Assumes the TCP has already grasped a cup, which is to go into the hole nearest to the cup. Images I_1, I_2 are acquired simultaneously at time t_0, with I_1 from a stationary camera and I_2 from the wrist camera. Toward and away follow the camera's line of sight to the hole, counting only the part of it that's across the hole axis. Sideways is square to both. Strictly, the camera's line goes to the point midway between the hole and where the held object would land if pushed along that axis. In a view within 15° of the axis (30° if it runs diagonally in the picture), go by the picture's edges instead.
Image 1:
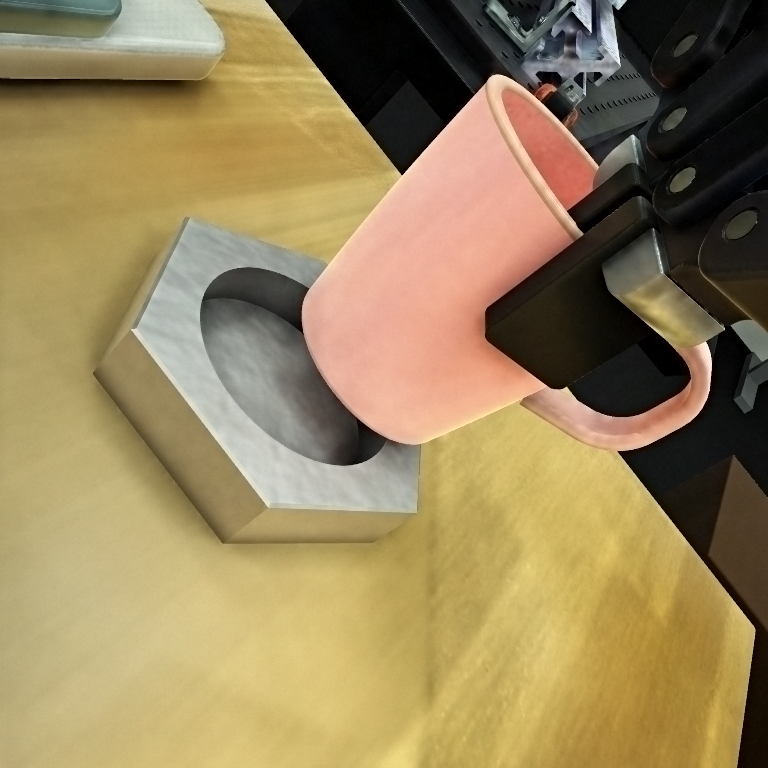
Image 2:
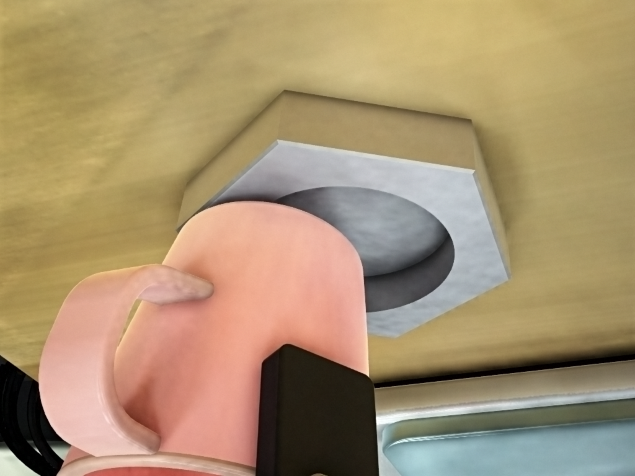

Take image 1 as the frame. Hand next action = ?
Tilt the cup's tail end 2° up in the image and 3° toward the camera, pivoting on its leading end. Move the cup 11.2 mm up in the image and 15.7 mm toward the camera. Then guide it straight in.
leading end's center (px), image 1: (370, 364)
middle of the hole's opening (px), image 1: (302, 362)
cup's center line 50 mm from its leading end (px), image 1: (529, 241)
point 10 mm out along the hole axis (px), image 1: (329, 337)
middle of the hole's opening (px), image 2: (346, 256)
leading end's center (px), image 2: (270, 258)
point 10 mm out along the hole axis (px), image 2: (344, 289)
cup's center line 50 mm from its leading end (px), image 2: (228, 446)
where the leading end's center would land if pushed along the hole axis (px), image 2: (272, 246)
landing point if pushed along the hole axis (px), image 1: (360, 372)
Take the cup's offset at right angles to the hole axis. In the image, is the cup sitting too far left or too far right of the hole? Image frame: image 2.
Left
